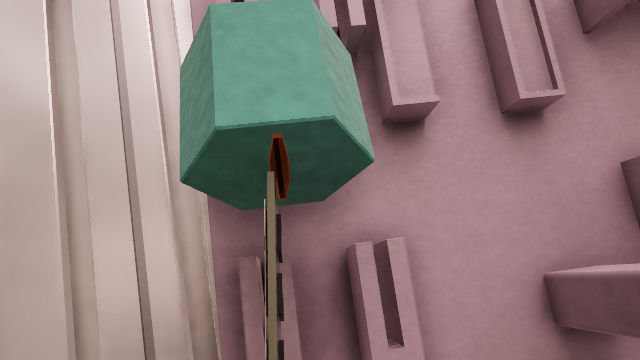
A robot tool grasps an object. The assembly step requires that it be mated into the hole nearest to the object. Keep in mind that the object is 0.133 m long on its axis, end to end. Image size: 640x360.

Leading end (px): (273, 198)
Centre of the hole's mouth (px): (280, 172)
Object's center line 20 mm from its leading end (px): (275, 277)
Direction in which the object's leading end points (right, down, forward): [-0.06, -0.91, 0.42]
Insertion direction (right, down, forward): [-0.15, -0.88, 0.45]
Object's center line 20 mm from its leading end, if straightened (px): (282, 276)
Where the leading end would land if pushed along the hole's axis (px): (271, 176)
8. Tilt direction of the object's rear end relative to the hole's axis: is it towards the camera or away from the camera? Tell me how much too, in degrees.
2.3 degrees away
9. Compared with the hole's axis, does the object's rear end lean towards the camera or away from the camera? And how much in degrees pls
2.3 degrees away
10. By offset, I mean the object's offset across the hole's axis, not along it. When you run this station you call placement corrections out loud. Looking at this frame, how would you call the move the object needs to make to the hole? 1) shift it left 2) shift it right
2
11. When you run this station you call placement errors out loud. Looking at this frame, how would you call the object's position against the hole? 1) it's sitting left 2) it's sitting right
1
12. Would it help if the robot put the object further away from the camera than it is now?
No
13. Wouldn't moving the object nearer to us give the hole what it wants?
Yes
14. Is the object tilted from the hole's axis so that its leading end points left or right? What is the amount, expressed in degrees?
4.9 degrees right
